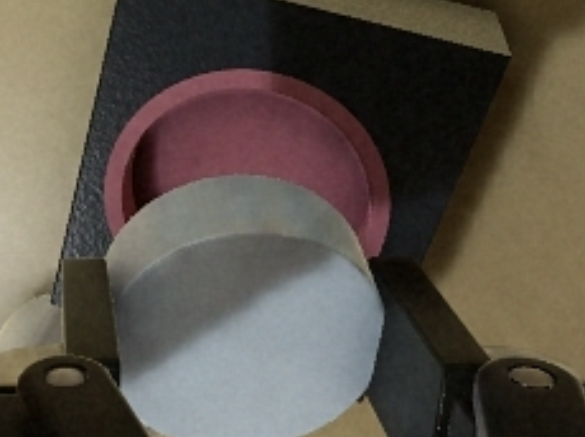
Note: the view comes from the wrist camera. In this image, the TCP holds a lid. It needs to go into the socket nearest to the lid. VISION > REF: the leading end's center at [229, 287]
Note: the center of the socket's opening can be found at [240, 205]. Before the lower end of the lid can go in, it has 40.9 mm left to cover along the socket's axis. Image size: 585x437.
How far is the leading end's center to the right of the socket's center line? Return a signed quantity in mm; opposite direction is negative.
+2.1

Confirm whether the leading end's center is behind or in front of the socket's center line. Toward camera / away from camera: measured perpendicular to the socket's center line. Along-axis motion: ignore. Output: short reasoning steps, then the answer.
Leading end at [229, 287], socket at [240, 205]
Gap along the axis ≈ 40.9 mm
Pushed straight in, it lands at [255, 192]
Its miss has a component of 16.3 px toward the viewer
Scale that way ≈ 4.48 px/mm
Offset = 16.3 / 4.48 = 3.6 mm
Answer: in front

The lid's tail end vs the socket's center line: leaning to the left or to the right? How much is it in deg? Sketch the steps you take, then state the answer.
Leading end at [229, 287]
10 mm back along its center line: [237, 323]
If it were straight, that would be at [221, 316]
The difference has a component of 17.3 px to the right
At about 6.34 px/mm, that's 17.3 / 6.34 = 2.7 mm
Its tail end leans asin(2.7 / 10) = 16° that way, so its leading end points to the left
Answer: 16 deg right

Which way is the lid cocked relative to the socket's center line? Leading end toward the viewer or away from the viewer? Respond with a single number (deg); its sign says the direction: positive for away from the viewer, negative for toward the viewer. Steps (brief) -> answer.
Leading end at [229, 287]
10 mm back along its center line: [237, 323]
If it were straight, that would be at [221, 316]
The difference has a component of 3.6 px away from the viewer
At about 5.31 px/mm, that's 3.6 / 5.31 = 0.7 mm
Its tail end leans asin(0.7 / 10) = 4° that way, so its leading end points toward the viewer
Answer: -4

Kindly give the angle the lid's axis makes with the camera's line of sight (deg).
37

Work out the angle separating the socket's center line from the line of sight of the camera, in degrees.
25
